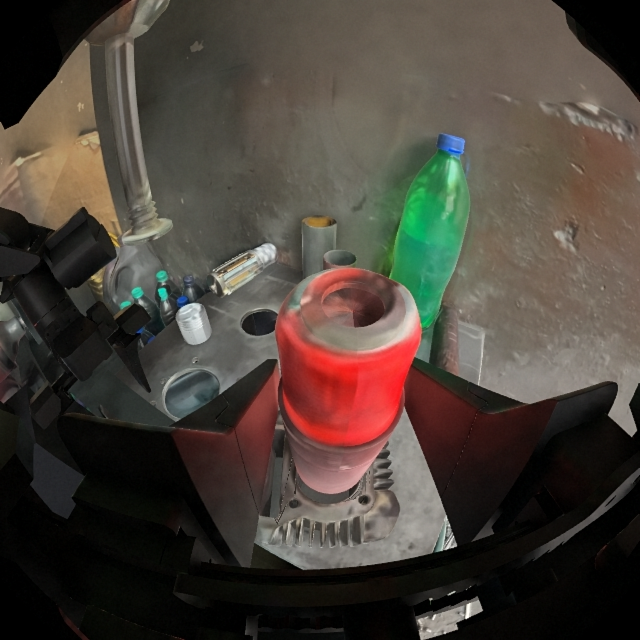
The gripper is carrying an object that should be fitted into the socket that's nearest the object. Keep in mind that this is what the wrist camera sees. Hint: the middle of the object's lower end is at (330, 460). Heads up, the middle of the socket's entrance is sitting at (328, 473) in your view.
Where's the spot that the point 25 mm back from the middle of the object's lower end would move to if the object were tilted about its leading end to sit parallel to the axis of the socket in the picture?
(333, 446)
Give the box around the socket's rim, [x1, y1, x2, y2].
[296, 445, 359, 503]
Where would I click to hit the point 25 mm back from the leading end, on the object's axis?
(332, 449)
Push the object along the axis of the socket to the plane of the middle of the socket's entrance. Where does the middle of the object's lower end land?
(328, 473)
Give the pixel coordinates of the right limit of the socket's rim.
(359, 478)
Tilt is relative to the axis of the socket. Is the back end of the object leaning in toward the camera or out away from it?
toward
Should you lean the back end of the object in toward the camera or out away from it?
away
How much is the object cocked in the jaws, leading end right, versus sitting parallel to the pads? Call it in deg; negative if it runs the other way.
0
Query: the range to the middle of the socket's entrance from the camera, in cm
22.3 cm
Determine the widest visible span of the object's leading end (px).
70
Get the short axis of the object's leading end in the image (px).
65
